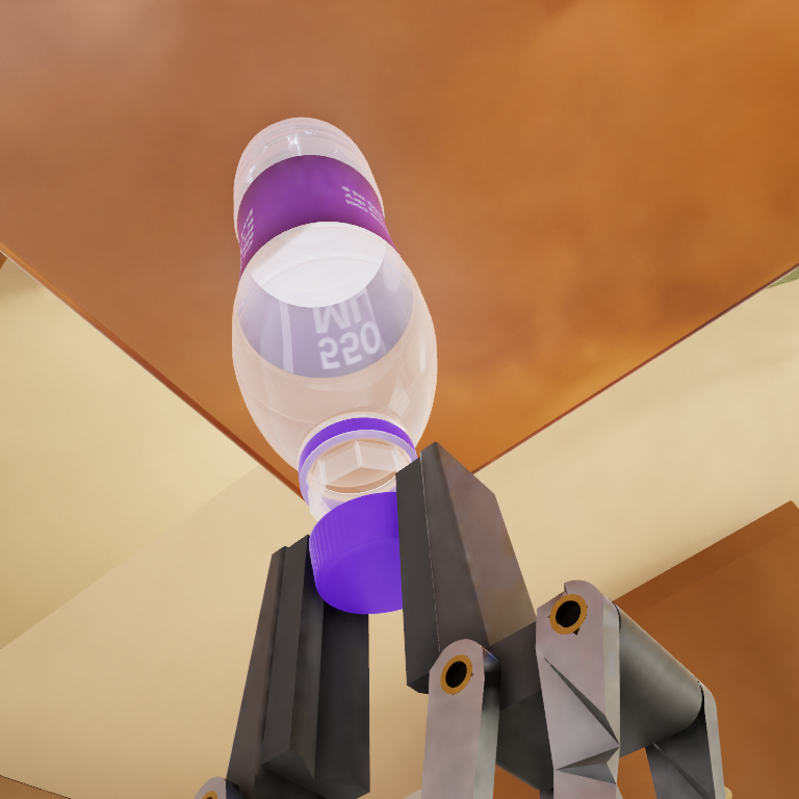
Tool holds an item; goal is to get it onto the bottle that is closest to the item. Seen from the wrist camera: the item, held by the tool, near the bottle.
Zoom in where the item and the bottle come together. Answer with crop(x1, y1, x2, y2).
crop(230, 370, 470, 610)
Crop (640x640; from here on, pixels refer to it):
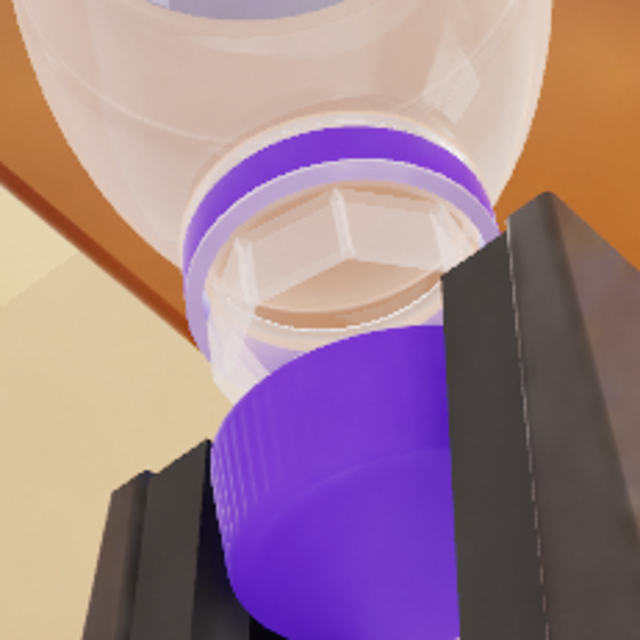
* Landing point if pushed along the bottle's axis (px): (377,353)
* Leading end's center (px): (395,441)
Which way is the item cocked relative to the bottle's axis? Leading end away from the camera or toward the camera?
Toward
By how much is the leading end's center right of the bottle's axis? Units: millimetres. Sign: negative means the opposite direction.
+1.5
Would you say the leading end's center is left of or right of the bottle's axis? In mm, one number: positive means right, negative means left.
+1.5
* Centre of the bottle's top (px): (361,356)
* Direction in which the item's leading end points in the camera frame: [-0.18, -0.69, 0.70]
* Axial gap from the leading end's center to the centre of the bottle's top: 11.0 mm
